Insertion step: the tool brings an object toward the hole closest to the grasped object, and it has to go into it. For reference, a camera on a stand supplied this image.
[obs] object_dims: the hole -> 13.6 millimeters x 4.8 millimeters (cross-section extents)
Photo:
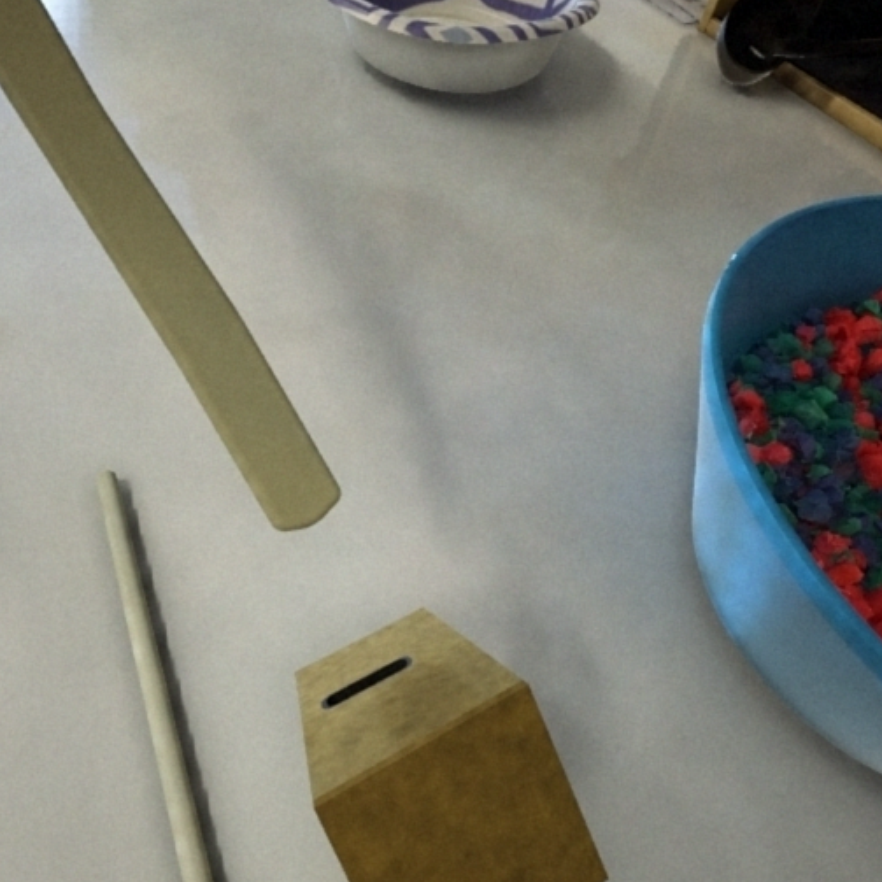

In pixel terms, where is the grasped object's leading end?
(316, 523)

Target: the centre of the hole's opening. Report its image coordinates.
(367, 681)

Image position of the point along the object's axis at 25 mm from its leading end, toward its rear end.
(234, 373)

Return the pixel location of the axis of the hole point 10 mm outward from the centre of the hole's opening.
(341, 624)

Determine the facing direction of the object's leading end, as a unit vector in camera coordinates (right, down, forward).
[0.41, 0.87, 0.30]

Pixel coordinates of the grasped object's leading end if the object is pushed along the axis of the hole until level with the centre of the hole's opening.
(380, 666)

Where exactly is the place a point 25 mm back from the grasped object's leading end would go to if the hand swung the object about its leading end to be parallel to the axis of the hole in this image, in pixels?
(248, 371)

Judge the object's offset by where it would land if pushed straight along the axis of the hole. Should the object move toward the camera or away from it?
toward

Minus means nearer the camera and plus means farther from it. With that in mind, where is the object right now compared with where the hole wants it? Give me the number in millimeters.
+4 mm

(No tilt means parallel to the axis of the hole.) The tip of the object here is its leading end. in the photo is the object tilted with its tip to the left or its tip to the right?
right

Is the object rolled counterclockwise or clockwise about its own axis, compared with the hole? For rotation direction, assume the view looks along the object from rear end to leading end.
Counterclockwise

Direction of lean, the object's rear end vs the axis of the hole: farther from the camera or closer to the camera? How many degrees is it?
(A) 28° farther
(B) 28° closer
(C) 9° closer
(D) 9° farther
C

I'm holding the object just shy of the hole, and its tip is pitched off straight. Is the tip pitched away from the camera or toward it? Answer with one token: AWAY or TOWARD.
AWAY
